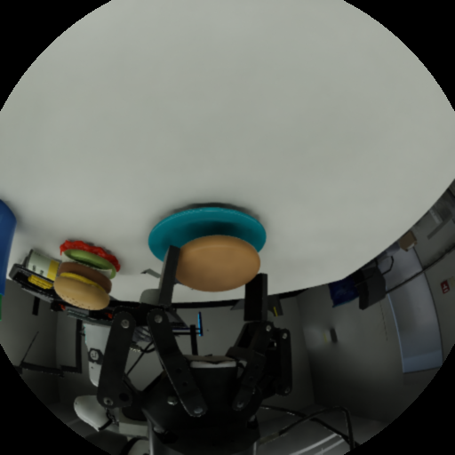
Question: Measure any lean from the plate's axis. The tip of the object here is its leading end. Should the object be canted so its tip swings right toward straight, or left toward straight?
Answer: Left

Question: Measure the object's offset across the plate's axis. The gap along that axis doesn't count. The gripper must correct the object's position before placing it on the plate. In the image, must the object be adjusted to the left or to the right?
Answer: To the left

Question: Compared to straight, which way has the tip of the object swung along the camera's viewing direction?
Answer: Away from the camera

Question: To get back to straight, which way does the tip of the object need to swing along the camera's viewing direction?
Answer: Toward the camera

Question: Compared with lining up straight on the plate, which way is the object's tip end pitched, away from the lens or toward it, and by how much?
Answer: Away from the lens, 11°

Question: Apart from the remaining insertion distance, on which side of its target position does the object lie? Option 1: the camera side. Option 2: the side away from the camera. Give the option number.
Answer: 1

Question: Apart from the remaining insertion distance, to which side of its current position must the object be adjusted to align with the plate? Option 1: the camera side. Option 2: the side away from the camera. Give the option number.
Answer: 2

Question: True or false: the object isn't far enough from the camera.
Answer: True
